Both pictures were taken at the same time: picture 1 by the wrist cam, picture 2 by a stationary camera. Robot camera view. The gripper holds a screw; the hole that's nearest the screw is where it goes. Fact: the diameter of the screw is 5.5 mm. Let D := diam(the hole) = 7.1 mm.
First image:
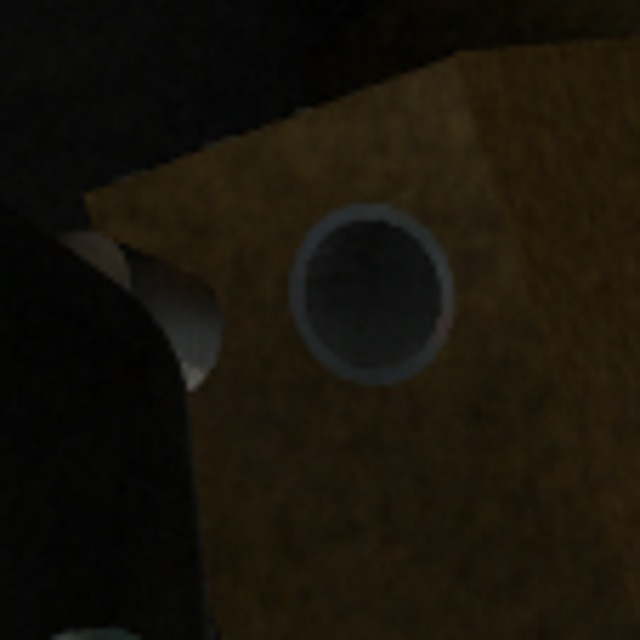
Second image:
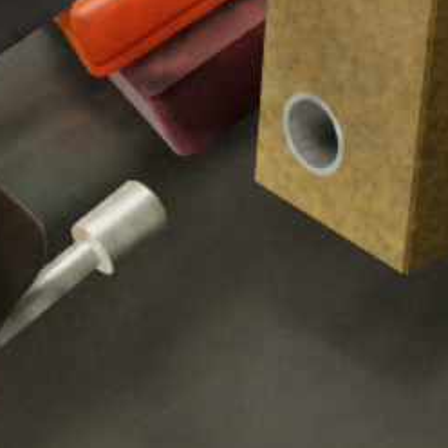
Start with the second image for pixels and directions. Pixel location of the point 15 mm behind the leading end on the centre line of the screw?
(28, 302)
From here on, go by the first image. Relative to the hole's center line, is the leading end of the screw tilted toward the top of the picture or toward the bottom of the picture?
down
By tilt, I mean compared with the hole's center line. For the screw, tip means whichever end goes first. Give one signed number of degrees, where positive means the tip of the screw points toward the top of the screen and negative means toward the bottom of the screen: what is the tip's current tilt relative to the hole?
-20
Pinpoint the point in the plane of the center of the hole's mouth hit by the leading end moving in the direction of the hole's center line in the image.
(376, 288)
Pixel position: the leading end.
(172, 337)
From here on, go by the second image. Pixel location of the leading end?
(149, 202)
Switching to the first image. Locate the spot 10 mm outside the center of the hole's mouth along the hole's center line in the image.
(279, 316)
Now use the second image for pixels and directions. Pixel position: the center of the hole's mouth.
(312, 133)
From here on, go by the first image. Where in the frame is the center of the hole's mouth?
(371, 294)
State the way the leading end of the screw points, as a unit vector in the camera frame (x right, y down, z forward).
[0.54, 0.34, 0.77]
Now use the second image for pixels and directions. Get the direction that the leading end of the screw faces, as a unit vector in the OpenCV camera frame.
[0.71, -0.57, 0.42]
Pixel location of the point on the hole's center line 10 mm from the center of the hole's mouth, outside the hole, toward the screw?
(237, 165)
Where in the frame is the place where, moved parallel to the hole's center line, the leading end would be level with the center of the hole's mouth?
(310, 134)
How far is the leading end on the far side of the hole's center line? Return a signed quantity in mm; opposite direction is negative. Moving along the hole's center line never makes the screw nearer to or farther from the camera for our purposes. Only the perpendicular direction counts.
0
